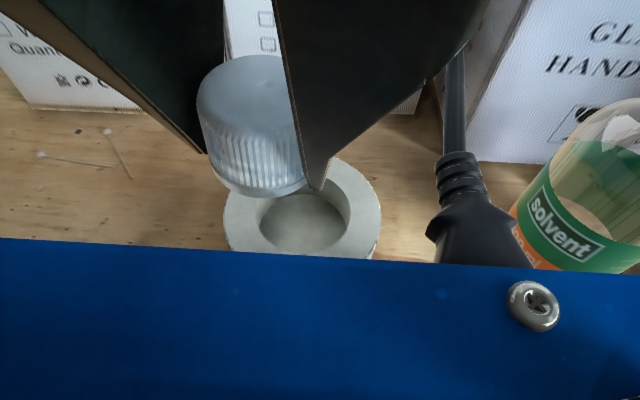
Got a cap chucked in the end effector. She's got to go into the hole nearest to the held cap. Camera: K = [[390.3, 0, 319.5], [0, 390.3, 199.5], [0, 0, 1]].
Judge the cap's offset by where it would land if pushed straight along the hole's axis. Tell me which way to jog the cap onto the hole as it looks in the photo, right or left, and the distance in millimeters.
Right, 11 millimeters

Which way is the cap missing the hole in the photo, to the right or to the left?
It's missing it to the left.

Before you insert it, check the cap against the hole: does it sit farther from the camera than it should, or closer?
Farther

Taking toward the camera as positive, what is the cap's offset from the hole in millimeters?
-2 mm

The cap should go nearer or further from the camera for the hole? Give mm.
Nearer, 2 mm.
